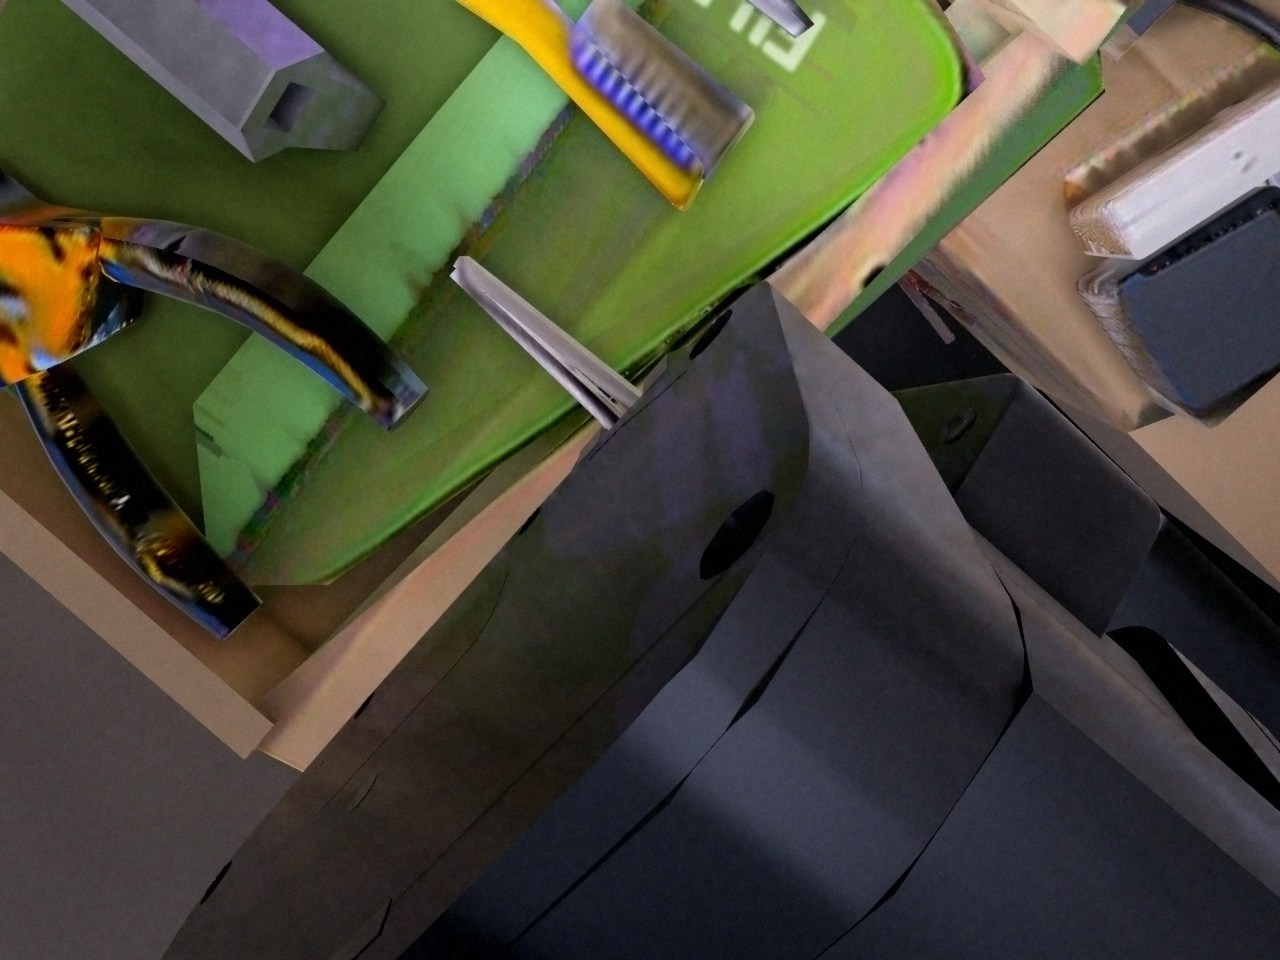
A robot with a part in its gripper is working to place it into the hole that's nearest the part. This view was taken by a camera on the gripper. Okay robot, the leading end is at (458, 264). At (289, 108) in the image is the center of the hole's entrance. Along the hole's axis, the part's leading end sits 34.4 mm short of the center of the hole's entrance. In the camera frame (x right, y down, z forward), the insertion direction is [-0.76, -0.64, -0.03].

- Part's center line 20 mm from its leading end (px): (546, 340)
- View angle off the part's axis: 77°
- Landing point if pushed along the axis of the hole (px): (303, 133)
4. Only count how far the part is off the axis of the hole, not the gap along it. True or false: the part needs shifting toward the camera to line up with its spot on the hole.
True
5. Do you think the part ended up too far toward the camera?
No
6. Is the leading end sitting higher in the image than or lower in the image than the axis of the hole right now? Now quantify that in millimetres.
1.7 mm lower
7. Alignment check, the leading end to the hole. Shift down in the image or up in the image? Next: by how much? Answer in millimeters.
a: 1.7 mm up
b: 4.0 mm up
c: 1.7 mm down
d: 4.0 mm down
a
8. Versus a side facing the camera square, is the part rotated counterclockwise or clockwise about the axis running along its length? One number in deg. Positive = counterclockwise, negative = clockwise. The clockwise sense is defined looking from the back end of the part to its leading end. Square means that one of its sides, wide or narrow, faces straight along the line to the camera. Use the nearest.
11
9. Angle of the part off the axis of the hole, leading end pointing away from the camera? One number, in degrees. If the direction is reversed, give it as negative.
-1
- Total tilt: 1°
